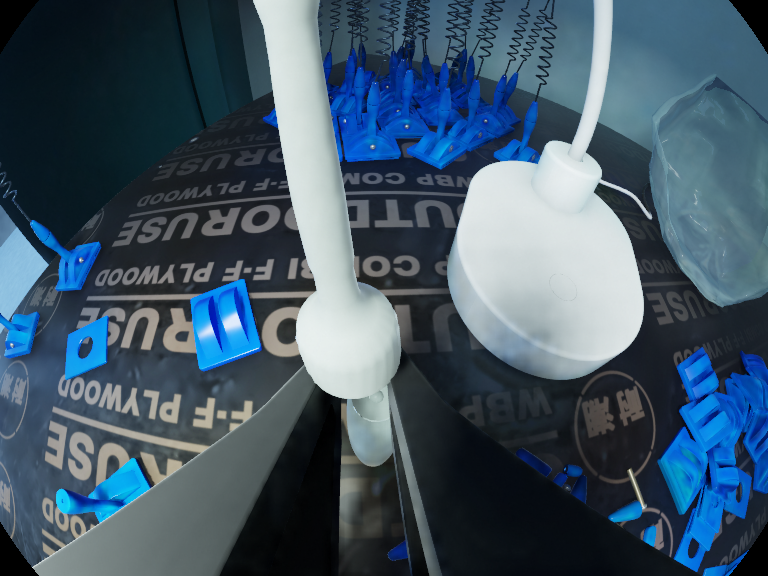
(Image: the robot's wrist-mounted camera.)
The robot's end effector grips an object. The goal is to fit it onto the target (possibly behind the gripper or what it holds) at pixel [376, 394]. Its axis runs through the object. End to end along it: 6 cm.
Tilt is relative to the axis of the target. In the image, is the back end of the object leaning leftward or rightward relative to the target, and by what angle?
Leftward, 3°
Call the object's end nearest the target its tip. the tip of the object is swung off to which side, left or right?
right
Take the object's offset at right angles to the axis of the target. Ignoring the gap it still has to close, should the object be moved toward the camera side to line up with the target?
Yes
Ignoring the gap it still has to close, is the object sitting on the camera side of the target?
No
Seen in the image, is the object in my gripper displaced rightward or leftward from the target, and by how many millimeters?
Leftward, 5 mm
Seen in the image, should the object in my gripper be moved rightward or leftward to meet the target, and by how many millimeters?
Rightward, 5 mm
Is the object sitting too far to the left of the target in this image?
Yes
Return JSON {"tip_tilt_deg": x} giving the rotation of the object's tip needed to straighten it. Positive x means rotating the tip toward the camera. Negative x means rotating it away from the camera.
{"tip_tilt_deg": -5}
